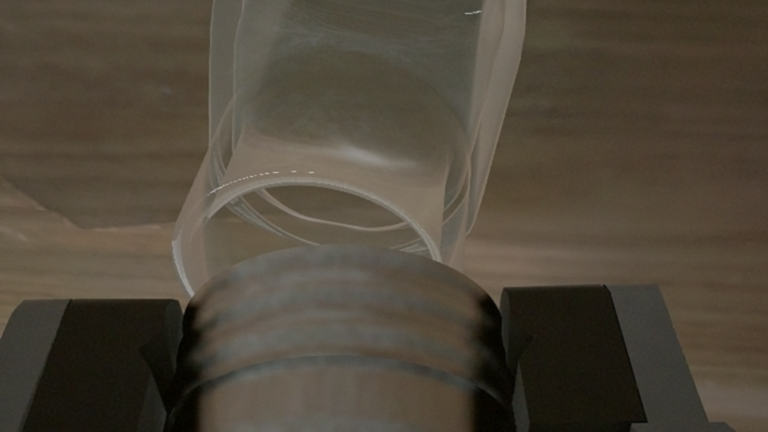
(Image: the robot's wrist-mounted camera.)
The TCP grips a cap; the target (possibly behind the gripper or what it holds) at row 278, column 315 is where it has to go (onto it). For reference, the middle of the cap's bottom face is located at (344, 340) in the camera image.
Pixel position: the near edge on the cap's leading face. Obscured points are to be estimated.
(372, 245)
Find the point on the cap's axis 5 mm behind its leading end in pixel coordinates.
(342, 384)
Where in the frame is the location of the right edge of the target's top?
(459, 309)
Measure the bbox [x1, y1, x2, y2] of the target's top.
[171, 161, 462, 370]
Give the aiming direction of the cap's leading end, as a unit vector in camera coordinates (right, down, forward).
[-0.01, -0.77, 0.63]
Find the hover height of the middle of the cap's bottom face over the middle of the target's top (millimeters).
3.8 mm
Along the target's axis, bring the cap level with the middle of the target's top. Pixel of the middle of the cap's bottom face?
(349, 312)
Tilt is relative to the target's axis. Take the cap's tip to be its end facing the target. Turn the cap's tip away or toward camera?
away
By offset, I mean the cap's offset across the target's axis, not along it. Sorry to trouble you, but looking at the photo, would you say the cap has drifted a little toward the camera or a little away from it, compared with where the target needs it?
away
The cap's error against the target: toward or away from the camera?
Away
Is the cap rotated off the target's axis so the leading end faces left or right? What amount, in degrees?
Left, 8°
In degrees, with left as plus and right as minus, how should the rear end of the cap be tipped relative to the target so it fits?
+8°
